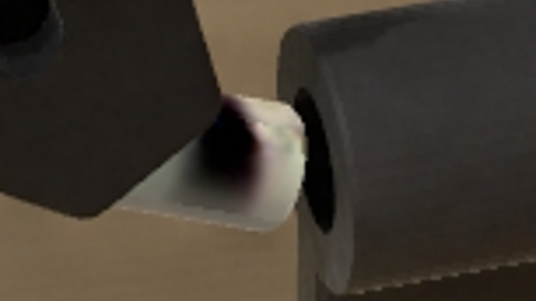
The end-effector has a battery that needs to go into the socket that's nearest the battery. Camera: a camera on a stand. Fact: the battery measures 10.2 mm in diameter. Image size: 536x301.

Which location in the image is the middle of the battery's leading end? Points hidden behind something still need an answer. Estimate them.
(293, 171)
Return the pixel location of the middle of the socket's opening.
(314, 160)
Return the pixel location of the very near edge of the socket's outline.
(331, 157)
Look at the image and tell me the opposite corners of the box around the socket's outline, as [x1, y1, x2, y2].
[293, 87, 335, 233]
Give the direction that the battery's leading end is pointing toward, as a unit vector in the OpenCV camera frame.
[0.93, 0.17, 0.32]
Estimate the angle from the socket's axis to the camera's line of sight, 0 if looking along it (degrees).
77
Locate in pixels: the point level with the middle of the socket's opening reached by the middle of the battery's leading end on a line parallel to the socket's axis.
(322, 166)
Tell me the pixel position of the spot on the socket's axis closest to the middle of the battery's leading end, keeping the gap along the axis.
(285, 165)
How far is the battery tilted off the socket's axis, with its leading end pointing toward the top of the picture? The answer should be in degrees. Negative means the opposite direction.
-18
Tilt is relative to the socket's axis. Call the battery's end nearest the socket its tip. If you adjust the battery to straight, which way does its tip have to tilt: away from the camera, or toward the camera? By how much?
Toward the camera, 10 degrees
